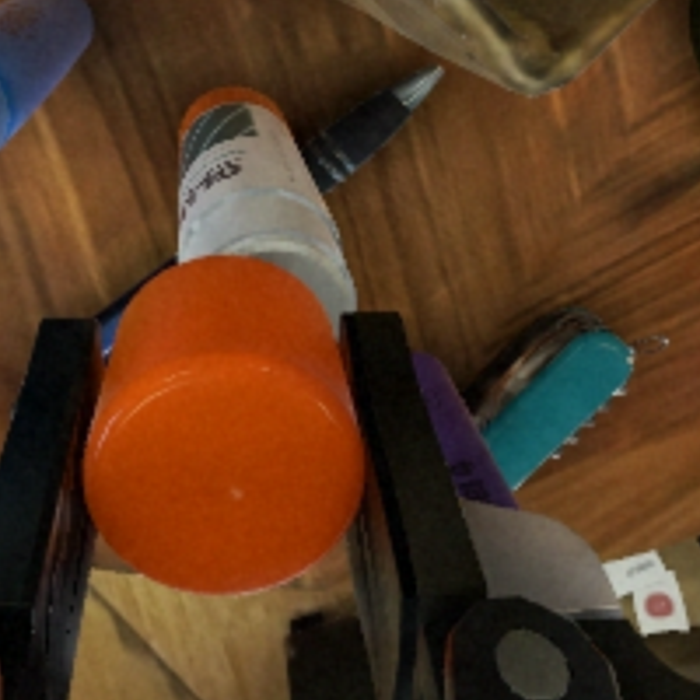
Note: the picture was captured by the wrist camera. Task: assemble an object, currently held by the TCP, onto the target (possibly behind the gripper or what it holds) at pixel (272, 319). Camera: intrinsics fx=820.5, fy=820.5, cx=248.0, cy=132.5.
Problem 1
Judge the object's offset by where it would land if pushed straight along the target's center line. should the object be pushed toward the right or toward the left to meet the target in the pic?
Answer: toward the right
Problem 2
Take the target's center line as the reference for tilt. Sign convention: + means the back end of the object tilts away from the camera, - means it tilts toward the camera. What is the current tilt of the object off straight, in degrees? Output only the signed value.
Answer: -2
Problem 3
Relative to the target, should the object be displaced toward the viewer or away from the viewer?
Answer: Away from the viewer
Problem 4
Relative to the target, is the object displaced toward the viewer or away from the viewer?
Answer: Toward the viewer
